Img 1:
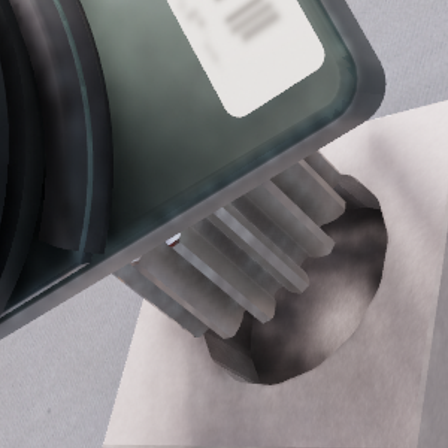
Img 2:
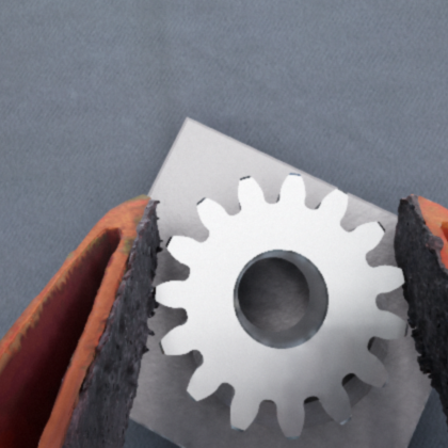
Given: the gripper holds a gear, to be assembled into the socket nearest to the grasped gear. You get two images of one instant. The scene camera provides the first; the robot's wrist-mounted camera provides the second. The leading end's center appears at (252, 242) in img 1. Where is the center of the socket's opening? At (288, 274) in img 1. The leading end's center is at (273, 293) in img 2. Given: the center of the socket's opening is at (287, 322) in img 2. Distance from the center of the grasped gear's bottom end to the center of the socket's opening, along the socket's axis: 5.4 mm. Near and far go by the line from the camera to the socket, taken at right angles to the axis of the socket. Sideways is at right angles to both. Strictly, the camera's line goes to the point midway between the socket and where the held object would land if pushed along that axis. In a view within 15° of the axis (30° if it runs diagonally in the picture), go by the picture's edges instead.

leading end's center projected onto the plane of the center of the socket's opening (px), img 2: (273, 290)
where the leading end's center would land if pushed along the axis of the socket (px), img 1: (270, 254)
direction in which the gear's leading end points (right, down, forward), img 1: [0.64, 0.56, 0.53]
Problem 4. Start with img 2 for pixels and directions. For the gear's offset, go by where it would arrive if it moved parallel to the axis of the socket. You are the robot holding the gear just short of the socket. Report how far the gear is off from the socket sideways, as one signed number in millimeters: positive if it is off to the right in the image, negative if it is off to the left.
-3.0 mm
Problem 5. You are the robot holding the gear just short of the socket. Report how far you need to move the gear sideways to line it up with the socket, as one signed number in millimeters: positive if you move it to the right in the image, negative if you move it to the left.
+3.0 mm
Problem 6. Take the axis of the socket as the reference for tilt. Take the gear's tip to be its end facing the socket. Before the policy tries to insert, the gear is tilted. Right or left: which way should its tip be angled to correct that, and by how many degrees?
Right, 3 degrees
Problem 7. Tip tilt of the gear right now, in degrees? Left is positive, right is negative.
+3°
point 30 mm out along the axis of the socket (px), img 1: (178, 199)
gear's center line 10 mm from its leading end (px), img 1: (219, 213)
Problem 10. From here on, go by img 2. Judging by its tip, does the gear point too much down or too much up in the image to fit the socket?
down
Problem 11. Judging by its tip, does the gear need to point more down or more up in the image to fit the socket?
up
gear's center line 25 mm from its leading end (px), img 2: (280, 297)
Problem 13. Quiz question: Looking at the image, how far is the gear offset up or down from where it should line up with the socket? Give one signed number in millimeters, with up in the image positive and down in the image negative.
+6.8 mm
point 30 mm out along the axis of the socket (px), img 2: (290, 357)
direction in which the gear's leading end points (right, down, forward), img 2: [0.01, 0.25, 0.97]
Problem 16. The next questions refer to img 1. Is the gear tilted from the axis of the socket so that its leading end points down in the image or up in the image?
down
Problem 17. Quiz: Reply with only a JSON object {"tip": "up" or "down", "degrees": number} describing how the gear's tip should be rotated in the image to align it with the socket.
{"tip": "up", "degrees": 6}
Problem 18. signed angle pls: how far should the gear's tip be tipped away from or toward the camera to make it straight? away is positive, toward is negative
+3°
